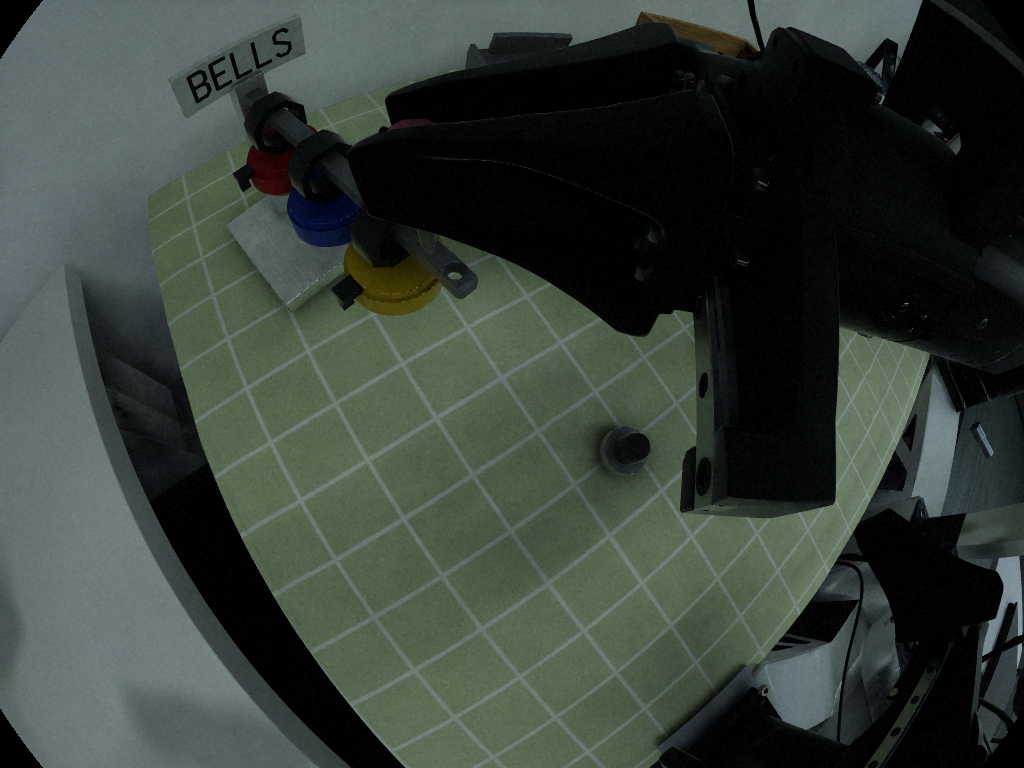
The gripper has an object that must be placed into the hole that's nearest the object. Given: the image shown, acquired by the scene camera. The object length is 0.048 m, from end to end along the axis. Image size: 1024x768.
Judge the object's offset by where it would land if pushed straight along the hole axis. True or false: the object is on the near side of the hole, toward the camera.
False
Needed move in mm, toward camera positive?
0.9 mm
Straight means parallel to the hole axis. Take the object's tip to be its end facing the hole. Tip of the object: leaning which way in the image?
Right
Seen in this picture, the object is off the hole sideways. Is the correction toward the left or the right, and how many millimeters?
Toward the right, 8.9 mm
